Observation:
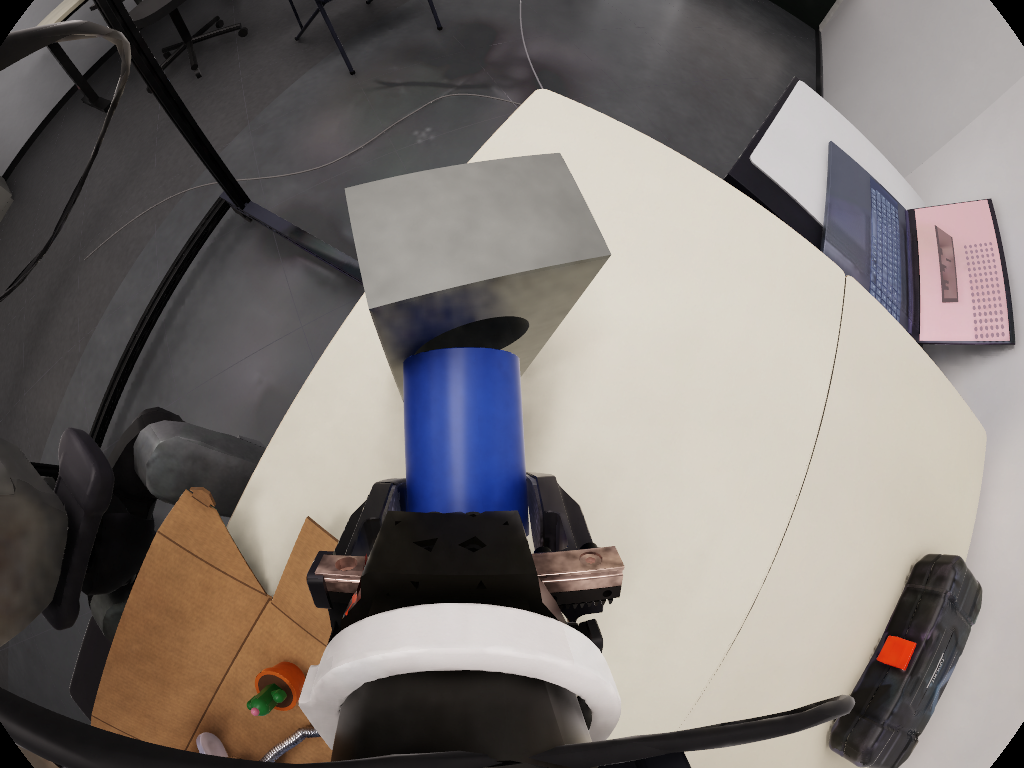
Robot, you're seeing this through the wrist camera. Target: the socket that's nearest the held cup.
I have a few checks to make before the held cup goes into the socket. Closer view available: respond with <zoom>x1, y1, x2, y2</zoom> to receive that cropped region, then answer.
<zoom>280, 220, 610, 550</zoom>
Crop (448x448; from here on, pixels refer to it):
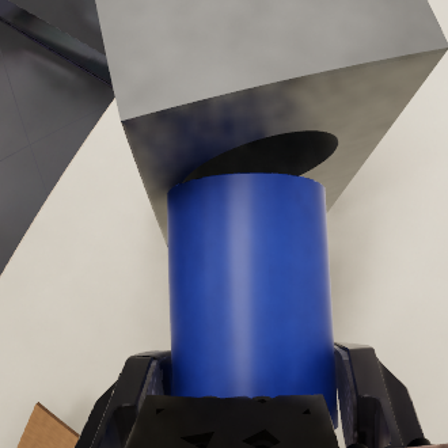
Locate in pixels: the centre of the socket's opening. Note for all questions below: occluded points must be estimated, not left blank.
[260, 168]
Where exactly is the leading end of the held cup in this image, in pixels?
[246, 193]
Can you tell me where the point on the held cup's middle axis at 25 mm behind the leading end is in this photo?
[249, 272]
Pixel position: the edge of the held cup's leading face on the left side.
[169, 197]
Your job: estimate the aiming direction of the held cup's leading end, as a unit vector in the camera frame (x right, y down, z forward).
[-0.06, -0.98, 0.17]
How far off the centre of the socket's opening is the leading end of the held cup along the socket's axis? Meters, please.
0.0068 m
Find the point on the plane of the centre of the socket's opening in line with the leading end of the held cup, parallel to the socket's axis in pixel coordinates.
[240, 173]
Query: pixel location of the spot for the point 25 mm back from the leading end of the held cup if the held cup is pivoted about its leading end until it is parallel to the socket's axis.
[270, 268]
